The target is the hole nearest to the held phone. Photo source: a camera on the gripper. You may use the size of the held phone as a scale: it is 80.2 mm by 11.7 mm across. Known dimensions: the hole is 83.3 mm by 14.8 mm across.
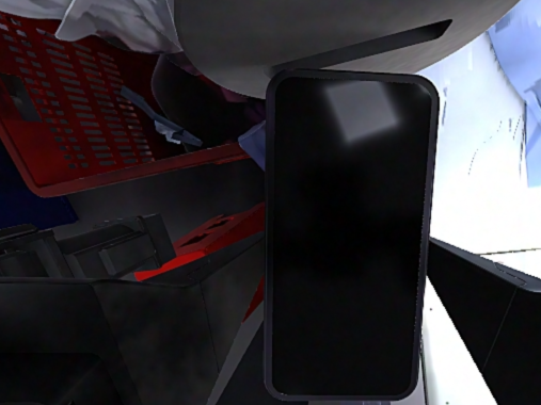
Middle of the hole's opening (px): (351, 53)
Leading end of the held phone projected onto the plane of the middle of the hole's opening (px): (350, 54)
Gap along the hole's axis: 9.0 mm
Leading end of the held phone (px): (354, 75)
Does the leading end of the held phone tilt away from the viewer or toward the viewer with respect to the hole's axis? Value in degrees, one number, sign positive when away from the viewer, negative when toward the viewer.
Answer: 10
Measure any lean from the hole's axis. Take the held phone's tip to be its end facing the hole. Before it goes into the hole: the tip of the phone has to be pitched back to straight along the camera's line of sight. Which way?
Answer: Toward the lens
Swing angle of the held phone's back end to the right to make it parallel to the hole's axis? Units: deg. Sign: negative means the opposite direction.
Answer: 11
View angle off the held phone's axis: 62°
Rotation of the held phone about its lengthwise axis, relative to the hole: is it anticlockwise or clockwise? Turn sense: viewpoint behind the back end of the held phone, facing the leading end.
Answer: Clockwise
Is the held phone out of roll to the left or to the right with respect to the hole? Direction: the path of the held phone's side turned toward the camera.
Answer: Right
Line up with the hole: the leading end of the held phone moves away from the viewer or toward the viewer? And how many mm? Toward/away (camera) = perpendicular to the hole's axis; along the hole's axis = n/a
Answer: 0.7 mm toward
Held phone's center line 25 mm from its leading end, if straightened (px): (361, 130)
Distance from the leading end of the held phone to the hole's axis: 0.7 mm
